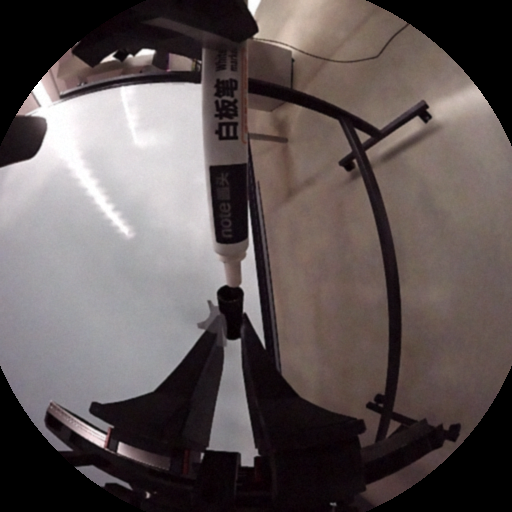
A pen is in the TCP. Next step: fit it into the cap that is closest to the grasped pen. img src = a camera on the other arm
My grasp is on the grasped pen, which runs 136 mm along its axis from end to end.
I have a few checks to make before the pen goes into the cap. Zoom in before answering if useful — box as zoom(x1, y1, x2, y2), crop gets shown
zoom(180, 240, 280, 340)
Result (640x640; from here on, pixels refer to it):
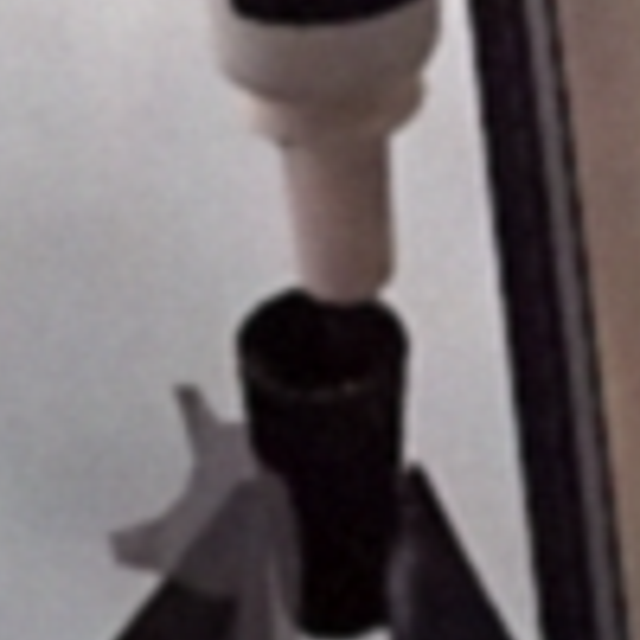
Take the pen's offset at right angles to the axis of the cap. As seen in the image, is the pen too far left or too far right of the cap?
Too far right
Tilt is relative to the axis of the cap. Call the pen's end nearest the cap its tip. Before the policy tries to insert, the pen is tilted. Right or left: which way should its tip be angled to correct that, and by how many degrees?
Left, 3 degrees
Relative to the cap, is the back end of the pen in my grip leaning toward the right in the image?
No
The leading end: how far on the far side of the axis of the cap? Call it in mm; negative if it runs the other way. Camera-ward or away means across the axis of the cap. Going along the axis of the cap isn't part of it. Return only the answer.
-4.6
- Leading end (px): [353, 347]
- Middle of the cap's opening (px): [321, 339]
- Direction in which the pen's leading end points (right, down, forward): [0.00, 0.85, 0.53]
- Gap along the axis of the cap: 3.3 mm
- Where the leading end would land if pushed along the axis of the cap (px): [353, 378]
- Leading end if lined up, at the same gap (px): [320, 308]
